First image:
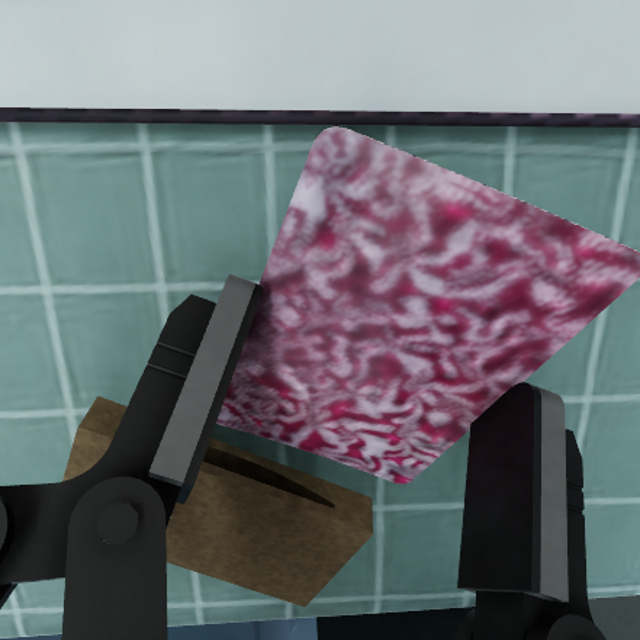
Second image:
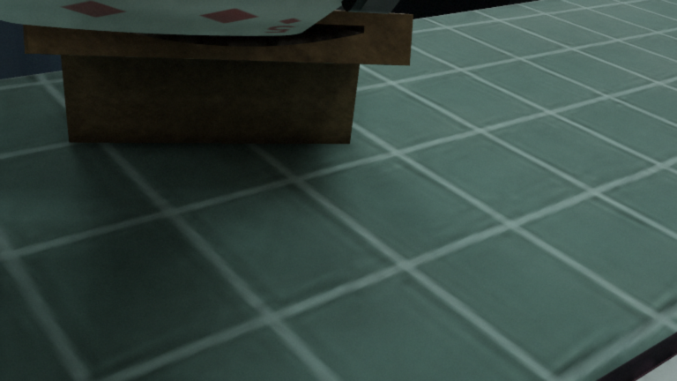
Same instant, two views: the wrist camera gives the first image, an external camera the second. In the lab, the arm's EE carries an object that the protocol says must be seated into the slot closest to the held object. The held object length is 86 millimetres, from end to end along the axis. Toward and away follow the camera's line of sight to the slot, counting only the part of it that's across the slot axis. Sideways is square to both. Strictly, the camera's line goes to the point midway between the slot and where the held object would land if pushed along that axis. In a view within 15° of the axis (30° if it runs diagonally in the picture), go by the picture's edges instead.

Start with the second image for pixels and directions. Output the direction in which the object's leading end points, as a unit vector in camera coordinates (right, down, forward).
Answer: [-0.28, -0.05, 0.96]
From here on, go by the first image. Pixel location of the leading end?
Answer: (308, 452)
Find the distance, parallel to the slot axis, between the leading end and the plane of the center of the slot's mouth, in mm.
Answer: 15 mm
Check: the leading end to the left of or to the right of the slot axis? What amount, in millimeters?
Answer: Right, 15 mm
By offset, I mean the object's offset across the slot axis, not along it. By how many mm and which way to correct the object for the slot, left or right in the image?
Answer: 15 mm left
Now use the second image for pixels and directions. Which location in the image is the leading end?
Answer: (158, 30)
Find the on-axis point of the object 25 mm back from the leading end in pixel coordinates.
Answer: (164, 5)
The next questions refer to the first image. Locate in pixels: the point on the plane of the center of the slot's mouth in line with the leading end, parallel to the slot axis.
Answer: (286, 484)
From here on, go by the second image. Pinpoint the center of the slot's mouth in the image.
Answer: (230, 33)
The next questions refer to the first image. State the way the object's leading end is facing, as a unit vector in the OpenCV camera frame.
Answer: [-0.33, 0.64, 0.69]
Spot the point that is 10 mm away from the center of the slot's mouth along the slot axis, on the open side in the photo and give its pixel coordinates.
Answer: (249, 442)
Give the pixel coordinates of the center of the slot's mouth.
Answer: (236, 464)
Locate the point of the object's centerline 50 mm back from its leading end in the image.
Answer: (391, 338)
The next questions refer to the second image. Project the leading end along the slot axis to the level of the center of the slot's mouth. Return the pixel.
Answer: (159, 28)
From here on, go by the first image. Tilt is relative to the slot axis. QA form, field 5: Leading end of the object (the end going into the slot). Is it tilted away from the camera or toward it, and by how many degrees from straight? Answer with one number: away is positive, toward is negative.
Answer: 12°
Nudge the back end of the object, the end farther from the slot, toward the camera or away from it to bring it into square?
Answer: Away from it
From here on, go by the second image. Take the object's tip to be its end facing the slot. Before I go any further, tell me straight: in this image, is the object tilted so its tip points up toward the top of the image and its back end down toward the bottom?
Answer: No
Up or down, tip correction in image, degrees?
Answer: Up 11°
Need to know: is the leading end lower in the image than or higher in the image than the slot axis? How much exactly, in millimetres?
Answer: Higher, 1 mm
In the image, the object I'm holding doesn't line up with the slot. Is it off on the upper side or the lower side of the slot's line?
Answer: upper
